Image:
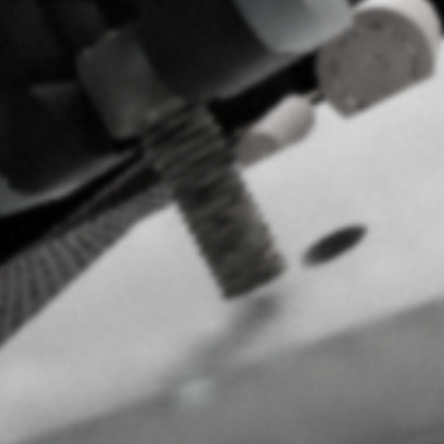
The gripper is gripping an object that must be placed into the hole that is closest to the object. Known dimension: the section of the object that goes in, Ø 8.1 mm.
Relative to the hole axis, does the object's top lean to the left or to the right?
Right

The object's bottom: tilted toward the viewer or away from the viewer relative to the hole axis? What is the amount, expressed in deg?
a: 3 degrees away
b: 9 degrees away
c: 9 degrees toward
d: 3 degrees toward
c

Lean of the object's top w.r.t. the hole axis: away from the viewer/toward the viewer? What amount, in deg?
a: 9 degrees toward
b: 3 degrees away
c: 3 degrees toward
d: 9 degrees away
d

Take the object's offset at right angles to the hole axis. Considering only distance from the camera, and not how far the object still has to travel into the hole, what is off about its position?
It is too close to the camera

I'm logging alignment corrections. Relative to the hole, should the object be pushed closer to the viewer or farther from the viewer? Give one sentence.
It should be pushed farther from the viewer.

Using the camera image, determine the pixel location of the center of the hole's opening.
(330, 245)

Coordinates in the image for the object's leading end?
(256, 283)

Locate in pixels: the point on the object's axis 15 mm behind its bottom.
(191, 157)

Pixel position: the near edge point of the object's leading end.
(257, 289)

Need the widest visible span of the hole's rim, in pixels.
77

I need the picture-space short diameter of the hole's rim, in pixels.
22

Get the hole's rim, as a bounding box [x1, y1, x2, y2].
[296, 225, 365, 266]

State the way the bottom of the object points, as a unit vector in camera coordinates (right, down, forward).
[0.46, 0.88, 0.12]

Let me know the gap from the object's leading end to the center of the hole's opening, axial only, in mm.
2.4

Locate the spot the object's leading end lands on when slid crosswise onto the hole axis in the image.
(321, 228)

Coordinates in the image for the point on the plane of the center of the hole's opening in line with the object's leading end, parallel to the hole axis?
(267, 301)

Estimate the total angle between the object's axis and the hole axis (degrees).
9
